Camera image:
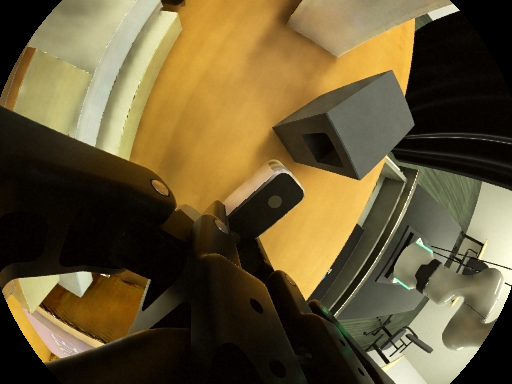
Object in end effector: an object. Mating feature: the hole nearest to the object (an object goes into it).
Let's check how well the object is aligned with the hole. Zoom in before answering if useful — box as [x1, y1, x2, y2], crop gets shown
[200, 80, 410, 290]
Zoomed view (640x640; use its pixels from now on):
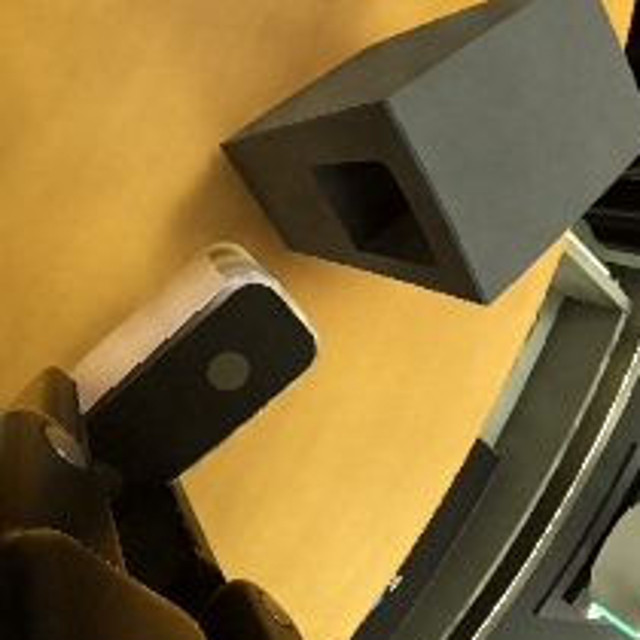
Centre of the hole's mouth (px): x=369, y=212
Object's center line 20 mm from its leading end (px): x=178, y=370
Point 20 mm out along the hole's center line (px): x=275, y=284
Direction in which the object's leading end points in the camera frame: [0.73, -0.65, -0.18]
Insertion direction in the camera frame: [0.80, -0.60, 0.00]
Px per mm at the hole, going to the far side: 2.4

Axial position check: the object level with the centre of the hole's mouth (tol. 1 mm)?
No
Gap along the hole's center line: 20.2 mm
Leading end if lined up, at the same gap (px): x=274, y=285
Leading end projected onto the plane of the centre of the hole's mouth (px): x=374, y=208
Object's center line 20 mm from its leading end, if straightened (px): x=170, y=365

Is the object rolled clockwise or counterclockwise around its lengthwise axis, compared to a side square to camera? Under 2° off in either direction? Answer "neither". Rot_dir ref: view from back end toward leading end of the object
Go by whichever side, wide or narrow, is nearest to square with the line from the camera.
Clockwise

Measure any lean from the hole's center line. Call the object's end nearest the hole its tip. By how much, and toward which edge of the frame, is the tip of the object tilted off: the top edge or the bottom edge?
4° toward the top edge

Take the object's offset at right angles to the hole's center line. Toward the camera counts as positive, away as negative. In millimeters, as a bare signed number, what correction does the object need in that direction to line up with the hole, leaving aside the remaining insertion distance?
-2.3

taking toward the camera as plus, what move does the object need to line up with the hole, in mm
-2.3 mm

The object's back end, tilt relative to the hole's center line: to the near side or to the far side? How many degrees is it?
11° to the far side

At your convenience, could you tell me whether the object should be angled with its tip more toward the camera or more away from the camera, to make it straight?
Away
